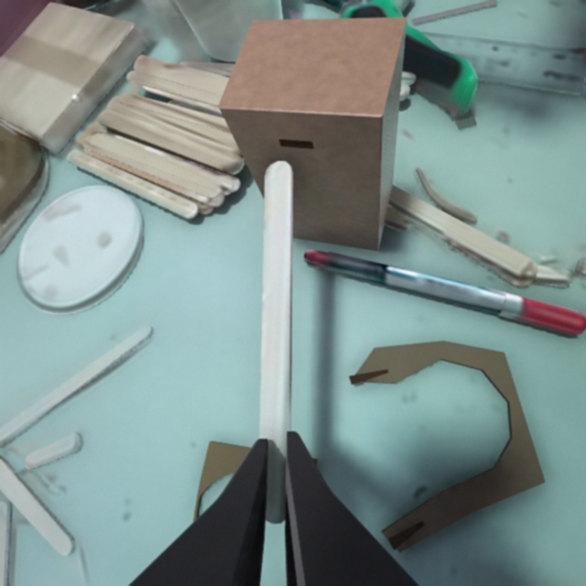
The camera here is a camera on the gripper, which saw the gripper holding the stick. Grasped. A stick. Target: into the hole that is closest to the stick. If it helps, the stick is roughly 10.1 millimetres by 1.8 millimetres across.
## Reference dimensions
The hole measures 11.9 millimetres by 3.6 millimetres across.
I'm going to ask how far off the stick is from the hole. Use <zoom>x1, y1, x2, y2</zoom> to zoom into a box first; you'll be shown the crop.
<zoom>180, 130, 350, 300</zoom>
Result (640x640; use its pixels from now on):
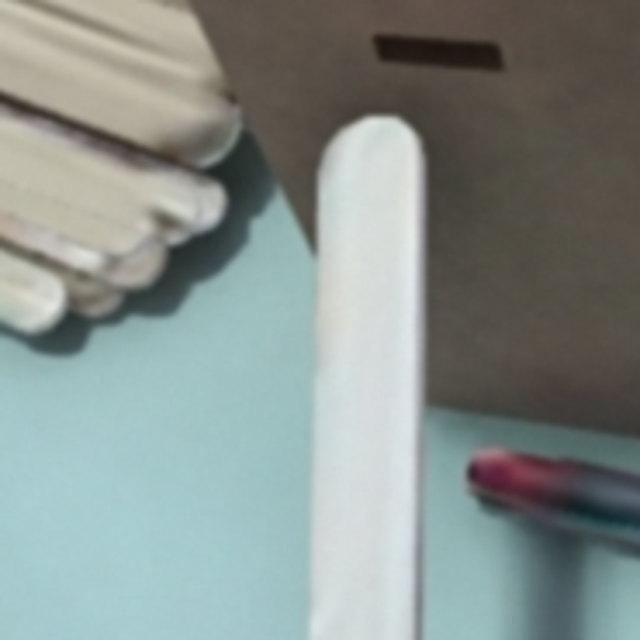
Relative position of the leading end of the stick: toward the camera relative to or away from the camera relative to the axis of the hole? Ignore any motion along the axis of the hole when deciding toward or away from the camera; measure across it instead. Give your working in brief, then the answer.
Leading end at (371, 121), hole at (437, 53)
Gap along the axis ≈ 5.3 mm
Pushed straight in, it lands at (387, 73)
Its miss has a component of 37.3 px away from the camera
Scale that way ≈ 6.97 px/mm
Offset = 37.3 / 6.97 = 5.4 mm
So: Away
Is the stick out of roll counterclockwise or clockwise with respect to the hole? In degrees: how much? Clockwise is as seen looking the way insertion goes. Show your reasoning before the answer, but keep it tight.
Across its leading end, its midline runs from (335, 129) to (408, 113)
Matched to the hole, that would run from (332, 126) to (411, 116)
So it's rolled about 11° counterclockwise
So: Counterclockwise, 11°
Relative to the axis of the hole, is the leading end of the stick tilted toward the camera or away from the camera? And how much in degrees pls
Toward, 3°
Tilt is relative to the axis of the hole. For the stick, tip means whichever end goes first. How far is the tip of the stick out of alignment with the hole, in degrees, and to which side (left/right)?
16 degrees, left
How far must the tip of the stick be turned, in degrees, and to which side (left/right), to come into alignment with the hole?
16 degrees, right
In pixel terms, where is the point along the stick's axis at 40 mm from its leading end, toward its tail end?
(365, 548)
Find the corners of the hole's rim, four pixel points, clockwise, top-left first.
(370, 33), (499, 43), (505, 72), (379, 61)
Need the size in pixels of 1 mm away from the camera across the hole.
7.2
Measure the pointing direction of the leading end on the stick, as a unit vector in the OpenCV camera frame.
[0.01, -0.98, 0.18]
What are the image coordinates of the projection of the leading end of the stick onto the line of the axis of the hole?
(422, 102)
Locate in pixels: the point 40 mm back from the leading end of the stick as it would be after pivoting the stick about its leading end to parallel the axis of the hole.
(240, 519)
